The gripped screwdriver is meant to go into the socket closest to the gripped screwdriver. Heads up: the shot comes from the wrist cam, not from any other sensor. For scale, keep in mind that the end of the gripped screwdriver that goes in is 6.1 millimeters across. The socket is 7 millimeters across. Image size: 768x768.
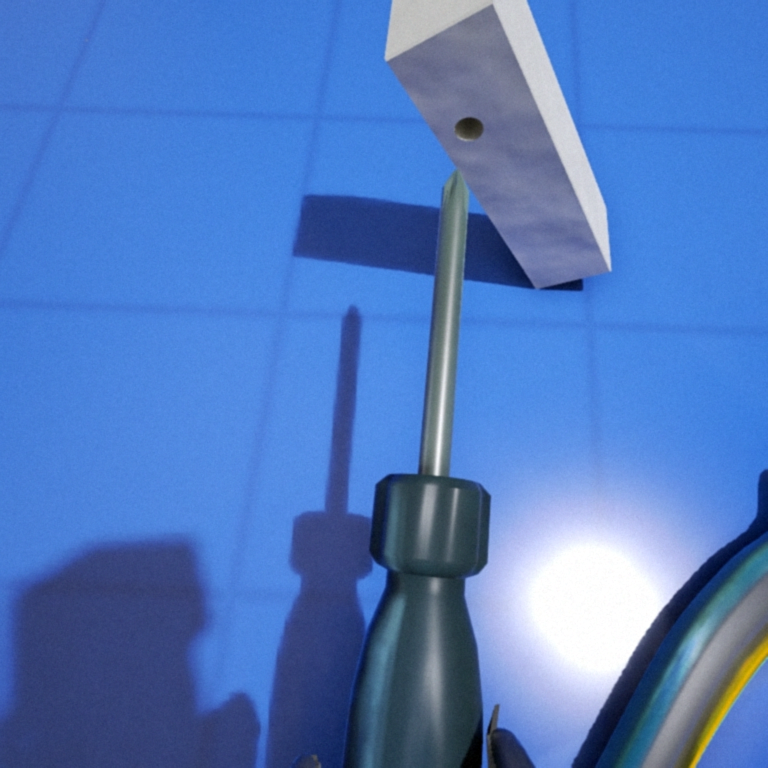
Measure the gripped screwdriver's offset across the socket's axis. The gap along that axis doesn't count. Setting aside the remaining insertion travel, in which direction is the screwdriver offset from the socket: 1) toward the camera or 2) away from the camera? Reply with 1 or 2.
1

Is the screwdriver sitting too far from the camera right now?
No

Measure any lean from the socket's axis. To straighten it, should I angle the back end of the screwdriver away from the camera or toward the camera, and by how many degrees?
Toward the camera, 8 degrees

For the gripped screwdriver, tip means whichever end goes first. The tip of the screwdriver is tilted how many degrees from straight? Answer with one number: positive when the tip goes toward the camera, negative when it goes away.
+8°

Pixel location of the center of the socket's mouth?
(469, 129)

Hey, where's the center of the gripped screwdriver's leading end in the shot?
(457, 171)

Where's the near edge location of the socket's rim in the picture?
(469, 117)

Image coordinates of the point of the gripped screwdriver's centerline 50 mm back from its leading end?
(440, 385)

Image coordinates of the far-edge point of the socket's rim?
(468, 141)

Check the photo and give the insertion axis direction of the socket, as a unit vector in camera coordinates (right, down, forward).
[0.09, -0.92, 0.39]

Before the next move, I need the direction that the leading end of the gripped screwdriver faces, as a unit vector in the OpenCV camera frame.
[0.10, -0.96, 0.26]

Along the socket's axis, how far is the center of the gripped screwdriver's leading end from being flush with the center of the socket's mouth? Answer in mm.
15.9 mm

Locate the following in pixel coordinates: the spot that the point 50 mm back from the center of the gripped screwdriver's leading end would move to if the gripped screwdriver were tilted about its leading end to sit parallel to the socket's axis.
(446, 373)

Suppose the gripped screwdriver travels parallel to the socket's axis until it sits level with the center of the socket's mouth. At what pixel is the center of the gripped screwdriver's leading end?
(459, 119)
